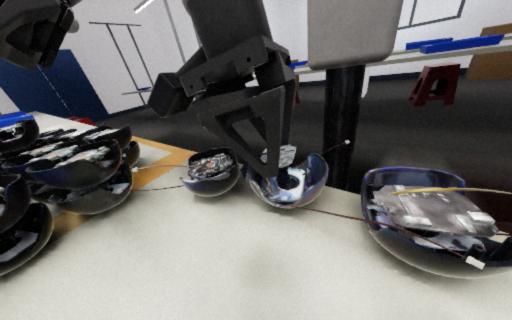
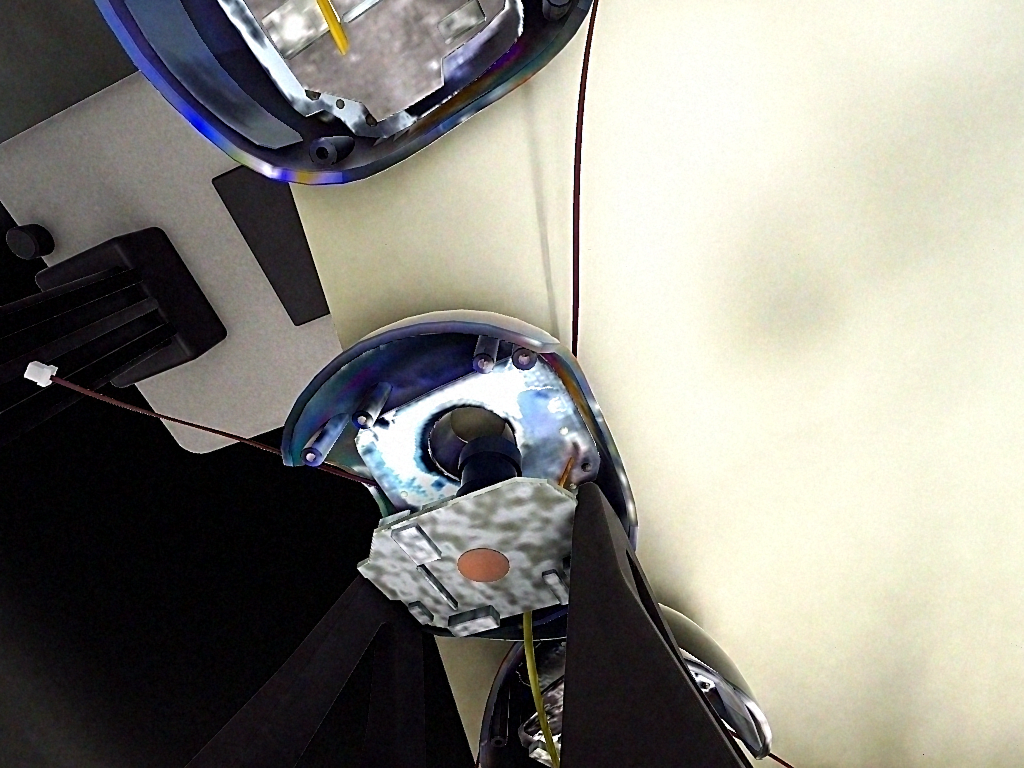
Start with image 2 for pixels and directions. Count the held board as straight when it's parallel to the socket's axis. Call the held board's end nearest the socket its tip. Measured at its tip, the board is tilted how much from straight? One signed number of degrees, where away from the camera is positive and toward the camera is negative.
-9°
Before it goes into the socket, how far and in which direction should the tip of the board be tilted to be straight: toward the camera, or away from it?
9° away from the camera
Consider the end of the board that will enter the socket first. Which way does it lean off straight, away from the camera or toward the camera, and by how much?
Toward the camera, 9°
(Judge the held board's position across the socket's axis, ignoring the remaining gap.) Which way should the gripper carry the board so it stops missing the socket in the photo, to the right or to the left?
It should carry it to the left.
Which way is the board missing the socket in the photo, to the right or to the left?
It's missing it to the right.
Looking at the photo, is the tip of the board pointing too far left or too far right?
It's pointing too far left.
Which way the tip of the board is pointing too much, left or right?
It points too much to the left.
